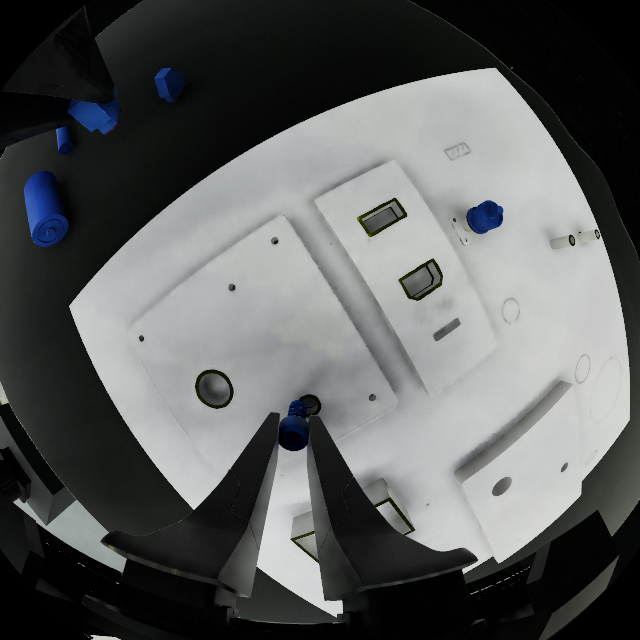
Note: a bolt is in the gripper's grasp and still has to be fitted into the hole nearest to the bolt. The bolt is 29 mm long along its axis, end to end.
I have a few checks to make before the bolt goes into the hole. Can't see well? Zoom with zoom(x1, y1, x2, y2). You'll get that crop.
zoom(240, 360, 340, 460)
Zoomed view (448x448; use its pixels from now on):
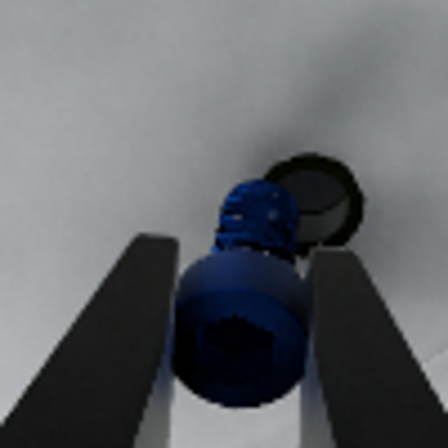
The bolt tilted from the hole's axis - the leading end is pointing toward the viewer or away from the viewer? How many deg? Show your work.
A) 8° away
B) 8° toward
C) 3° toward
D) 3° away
If it were straight, the bolt would be seen about 23° from end-on
It's seen about 26° from end-on
Its back end leans 26 - 23 = 3° away from the viewer, so its leading end points toward the viewer
Answer: C
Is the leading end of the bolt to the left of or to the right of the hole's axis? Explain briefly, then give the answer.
Leading end at (260, 211), hole at (308, 207)
Gap along the axis ≈ 4.5 mm
Pushed straight in, it lands at (263, 196)
Its miss has a component of 46.0 px to the left
Scale that way ≈ 9.08 px/mm
Offset = 46.0 / 9.08 = 5.1 mm
Answer: Left
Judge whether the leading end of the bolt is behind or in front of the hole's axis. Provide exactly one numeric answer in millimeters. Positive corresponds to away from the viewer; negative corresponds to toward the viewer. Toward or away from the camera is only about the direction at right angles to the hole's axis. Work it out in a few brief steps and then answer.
Leading end at (260, 211), hole at (308, 207)
Gap along the axis ≈ 4.5 mm
Pushed straight in, it lands at (263, 196)
Its miss has a component of 4.1 px toward the viewer
Scale that way ≈ 8.27 px/mm
Offset = 4.1 / 8.27 = 0.5 mm
Answer: -0.5
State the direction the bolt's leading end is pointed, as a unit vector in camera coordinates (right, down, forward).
[0.00, -0.13, 0.99]
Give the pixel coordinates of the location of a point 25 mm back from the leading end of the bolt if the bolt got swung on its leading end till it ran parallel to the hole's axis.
(240, 317)
